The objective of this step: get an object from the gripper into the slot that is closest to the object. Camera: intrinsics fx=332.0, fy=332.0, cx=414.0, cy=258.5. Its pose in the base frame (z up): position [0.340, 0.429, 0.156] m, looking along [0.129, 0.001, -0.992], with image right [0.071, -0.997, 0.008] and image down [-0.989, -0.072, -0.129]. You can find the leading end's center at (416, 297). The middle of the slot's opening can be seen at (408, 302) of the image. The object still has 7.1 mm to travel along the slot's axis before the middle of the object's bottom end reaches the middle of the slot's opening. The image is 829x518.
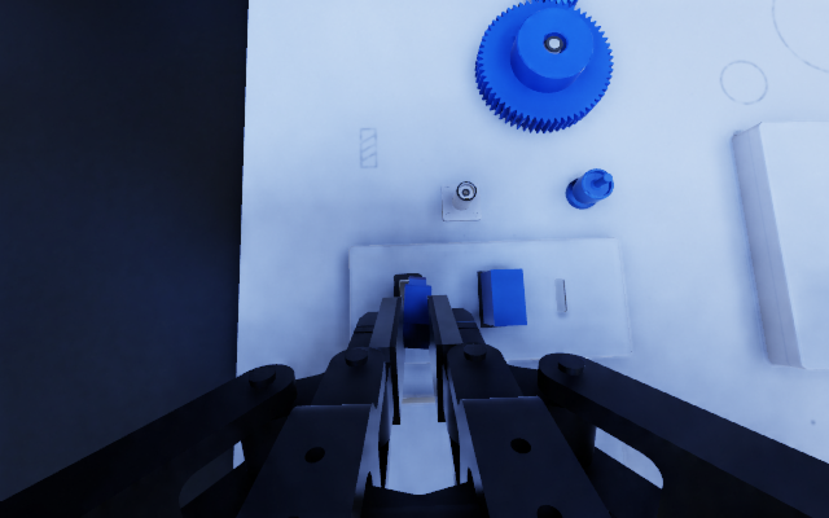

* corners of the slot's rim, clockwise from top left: (399, 279), (416, 279), (418, 325), (400, 326)
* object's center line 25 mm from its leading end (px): (416, 334)
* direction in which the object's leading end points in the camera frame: [0.00, -0.38, 0.93]
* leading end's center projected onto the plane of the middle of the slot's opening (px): (415, 297)
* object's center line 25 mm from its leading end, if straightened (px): (417, 296)

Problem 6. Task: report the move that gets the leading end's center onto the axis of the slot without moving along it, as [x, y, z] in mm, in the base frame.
[-2.2, 2.8, 0.0]

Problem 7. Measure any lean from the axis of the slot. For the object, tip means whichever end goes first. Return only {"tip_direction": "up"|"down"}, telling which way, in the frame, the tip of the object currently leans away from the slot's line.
{"tip_direction": "up"}

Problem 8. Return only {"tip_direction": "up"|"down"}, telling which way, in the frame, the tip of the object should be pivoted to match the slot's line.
{"tip_direction": "down"}

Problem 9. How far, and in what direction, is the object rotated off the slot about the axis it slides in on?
6 degrees clockwise

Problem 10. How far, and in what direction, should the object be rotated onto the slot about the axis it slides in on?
6 degrees counterclockwise

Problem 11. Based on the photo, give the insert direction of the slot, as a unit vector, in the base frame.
[0.00, 0.00, -1.00]

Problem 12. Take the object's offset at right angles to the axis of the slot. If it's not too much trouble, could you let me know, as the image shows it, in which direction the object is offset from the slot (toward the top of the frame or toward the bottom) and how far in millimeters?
Toward the top of the frame, 2.0 mm

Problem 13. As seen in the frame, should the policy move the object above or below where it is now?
Below

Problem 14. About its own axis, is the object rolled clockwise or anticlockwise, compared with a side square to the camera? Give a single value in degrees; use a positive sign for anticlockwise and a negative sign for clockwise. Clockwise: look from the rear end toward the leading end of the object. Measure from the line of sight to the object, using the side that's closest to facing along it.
-5

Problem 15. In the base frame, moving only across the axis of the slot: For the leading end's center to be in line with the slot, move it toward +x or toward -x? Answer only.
-x

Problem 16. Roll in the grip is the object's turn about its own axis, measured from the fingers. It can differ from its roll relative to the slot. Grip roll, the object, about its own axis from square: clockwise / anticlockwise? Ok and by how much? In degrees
clockwise, 6°

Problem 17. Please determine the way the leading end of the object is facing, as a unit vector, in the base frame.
[0.49, 0.03, -0.87]
